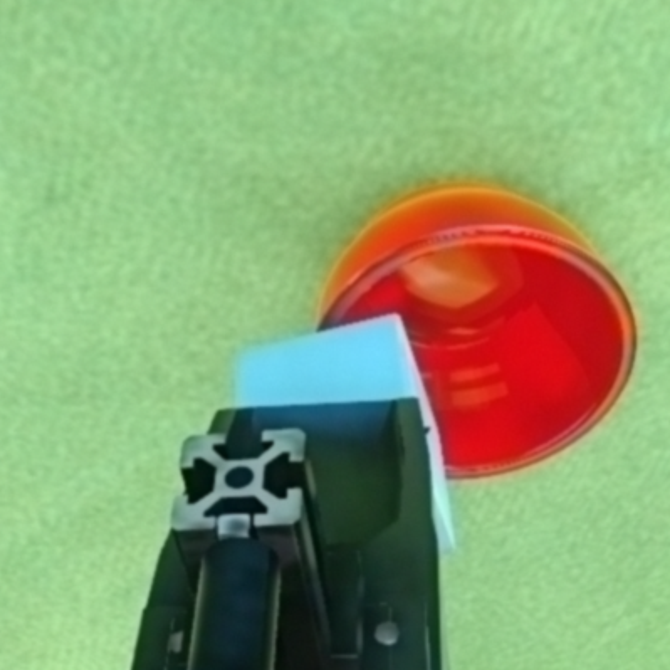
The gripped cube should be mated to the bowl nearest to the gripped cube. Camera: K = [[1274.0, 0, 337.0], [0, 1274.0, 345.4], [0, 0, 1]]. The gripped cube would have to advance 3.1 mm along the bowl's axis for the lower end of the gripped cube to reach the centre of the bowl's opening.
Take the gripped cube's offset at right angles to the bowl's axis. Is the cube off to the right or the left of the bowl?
It's off to the left.
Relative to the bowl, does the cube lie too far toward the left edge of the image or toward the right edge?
It lies too far toward the left edge.
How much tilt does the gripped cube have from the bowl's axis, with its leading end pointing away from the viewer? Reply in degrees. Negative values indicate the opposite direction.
-1
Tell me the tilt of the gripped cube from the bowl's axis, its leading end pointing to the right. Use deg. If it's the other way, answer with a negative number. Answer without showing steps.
1
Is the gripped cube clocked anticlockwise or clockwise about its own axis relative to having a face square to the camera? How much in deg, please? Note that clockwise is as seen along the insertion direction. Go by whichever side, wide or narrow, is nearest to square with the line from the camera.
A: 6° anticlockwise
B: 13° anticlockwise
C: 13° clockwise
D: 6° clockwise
B
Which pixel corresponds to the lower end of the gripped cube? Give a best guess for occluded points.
(340, 391)
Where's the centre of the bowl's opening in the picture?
(473, 366)
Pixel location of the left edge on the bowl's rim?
(327, 389)
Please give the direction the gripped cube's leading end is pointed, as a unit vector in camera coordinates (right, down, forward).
[-0.05, -0.66, 0.75]
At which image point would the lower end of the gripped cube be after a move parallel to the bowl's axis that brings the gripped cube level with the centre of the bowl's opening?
(338, 376)
